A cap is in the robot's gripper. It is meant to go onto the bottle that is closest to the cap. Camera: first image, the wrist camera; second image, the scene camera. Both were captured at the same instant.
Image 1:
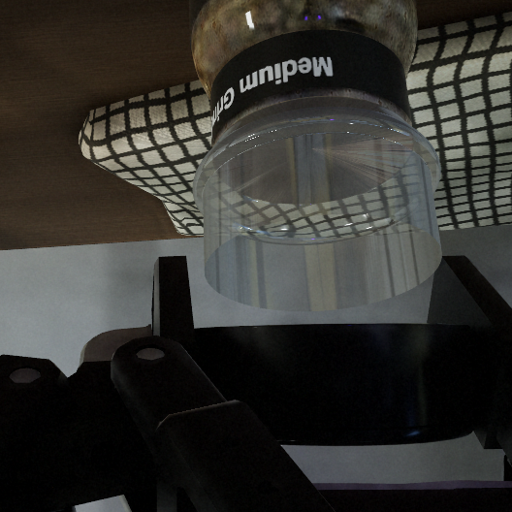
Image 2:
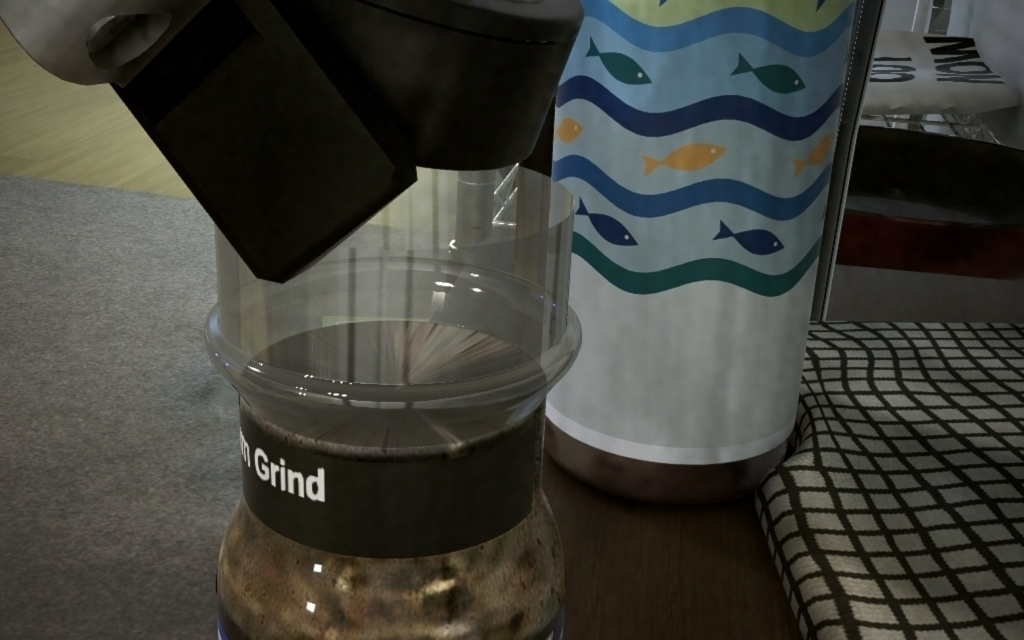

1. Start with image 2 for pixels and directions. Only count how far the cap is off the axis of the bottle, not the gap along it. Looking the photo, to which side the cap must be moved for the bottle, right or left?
Right

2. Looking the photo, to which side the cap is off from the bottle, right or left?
Left

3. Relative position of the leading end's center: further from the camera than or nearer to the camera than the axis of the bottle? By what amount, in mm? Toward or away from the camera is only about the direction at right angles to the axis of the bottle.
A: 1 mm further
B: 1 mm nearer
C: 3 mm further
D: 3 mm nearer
A

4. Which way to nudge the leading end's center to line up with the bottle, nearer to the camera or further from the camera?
Nearer

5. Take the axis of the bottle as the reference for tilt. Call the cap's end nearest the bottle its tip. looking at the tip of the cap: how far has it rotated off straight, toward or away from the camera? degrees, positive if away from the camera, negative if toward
+7°

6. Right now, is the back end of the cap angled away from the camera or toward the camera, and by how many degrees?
Toward the camera, 7 degrees

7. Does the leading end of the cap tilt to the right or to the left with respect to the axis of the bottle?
Left

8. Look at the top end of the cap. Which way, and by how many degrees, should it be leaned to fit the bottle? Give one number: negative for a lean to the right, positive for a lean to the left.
+17°
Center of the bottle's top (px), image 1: (314, 195)
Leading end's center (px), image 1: (324, 327)
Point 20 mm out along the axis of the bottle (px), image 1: (321, 281)
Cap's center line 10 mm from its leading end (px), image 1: (326, 381)
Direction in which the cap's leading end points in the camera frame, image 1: [-0.01, -1.00, 0.09]
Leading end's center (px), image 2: (345, 77)
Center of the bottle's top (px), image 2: (395, 313)
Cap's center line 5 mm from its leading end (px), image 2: (357, 40)
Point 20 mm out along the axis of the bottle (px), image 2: (397, 173)
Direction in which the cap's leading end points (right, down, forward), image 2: [-0.34, 0.84, 0.43]
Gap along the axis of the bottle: 32 mm
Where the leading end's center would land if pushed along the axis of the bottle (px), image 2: (347, 309)
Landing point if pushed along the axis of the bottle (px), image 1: (313, 179)
